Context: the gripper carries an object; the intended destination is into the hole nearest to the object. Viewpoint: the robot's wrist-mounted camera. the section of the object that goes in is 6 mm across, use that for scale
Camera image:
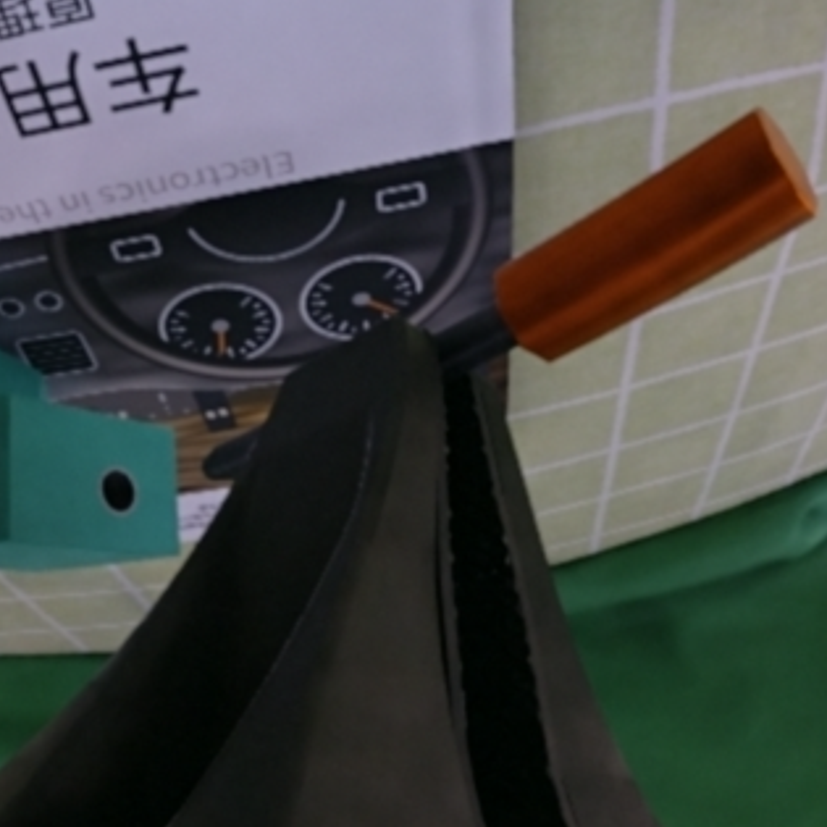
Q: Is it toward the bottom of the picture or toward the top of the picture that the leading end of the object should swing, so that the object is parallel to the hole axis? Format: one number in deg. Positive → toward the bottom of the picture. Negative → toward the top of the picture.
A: -7

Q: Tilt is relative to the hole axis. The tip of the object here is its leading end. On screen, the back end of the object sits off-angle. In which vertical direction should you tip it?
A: Down

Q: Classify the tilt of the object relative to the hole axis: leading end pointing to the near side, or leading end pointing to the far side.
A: Far side

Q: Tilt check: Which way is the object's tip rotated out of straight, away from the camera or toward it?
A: The tip is rotated 7° away from the camera.

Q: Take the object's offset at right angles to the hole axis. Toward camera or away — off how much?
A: 2.9 mm away from the camera.

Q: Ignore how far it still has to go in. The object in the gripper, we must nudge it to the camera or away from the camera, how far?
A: To the camera, 2.9 mm.

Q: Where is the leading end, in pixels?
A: (212,468)

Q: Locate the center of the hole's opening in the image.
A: (118,490)

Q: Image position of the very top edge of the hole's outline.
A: (113,470)

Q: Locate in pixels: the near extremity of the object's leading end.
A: (200,471)

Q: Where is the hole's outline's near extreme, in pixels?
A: (102,494)

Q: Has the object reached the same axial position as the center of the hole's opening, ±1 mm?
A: No

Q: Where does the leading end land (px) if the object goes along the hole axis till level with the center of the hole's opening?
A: (130,486)
